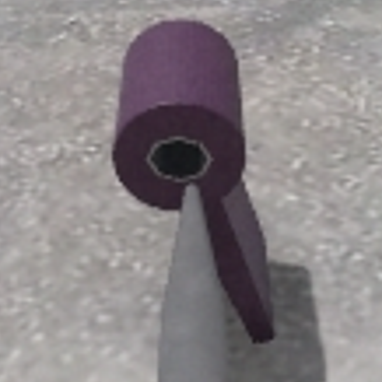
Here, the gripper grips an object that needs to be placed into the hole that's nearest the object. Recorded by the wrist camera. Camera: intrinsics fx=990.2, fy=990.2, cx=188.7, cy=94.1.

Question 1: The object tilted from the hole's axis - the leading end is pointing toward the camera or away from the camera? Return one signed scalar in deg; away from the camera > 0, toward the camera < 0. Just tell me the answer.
0

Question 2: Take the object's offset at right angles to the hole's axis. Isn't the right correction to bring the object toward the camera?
No

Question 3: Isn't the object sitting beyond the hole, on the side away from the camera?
No
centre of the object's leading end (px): (192, 189)
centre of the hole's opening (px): (179, 159)
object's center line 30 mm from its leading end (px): (192, 340)
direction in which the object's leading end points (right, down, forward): [0.00, -0.52, 0.86]
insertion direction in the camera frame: [0.00, -0.51, 0.86]
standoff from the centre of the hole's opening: 10.3 mm
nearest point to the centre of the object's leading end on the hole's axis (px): (178, 199)
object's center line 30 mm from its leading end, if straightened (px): (192, 339)
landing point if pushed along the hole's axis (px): (191, 150)
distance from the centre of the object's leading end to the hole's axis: 2.6 mm
